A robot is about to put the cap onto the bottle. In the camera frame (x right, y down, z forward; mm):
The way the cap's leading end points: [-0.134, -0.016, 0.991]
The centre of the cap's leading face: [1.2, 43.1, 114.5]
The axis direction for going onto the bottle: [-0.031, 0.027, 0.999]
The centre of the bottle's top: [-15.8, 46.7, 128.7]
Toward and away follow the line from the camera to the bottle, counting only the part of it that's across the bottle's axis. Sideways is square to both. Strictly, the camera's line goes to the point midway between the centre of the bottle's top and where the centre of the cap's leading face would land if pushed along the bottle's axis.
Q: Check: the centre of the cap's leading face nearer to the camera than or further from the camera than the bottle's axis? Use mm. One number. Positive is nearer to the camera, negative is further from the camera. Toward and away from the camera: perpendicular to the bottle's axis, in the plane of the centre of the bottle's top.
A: 4.5
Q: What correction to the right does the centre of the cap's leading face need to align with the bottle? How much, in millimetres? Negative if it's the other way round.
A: -16.2
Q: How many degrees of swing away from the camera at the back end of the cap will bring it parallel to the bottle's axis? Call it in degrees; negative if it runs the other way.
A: -2
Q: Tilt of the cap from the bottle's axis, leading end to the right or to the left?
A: Left
